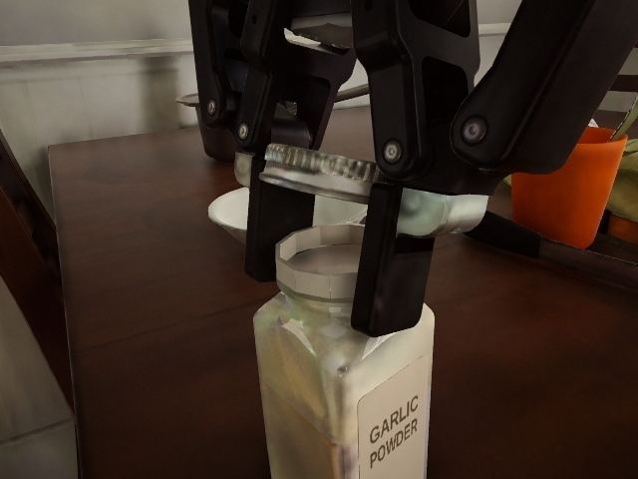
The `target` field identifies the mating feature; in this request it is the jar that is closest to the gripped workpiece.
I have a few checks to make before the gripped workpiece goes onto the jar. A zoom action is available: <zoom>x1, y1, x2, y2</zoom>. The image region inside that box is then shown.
<zoom>220, 60, 470, 310</zoom>
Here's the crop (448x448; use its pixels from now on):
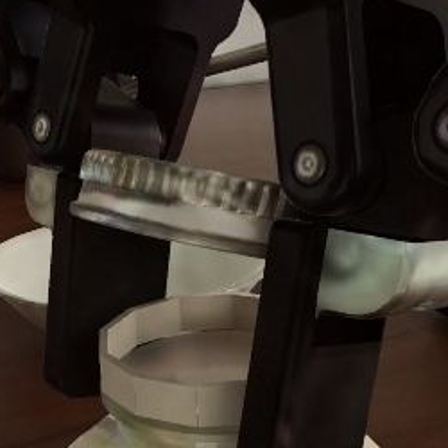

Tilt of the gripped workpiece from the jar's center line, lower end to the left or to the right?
Left

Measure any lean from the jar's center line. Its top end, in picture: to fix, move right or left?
left

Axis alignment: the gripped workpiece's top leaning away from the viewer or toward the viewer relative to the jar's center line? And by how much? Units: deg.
Away, 13 deg

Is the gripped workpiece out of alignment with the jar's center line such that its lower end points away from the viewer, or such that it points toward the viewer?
Toward
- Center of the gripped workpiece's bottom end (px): x=212, y=240
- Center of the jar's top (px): x=216, y=333
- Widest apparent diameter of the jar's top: 239 px
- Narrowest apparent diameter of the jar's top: 94 px
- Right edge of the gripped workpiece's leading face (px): x=354, y=268
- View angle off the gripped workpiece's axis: 86 deg
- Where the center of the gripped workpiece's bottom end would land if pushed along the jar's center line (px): x=215, y=333
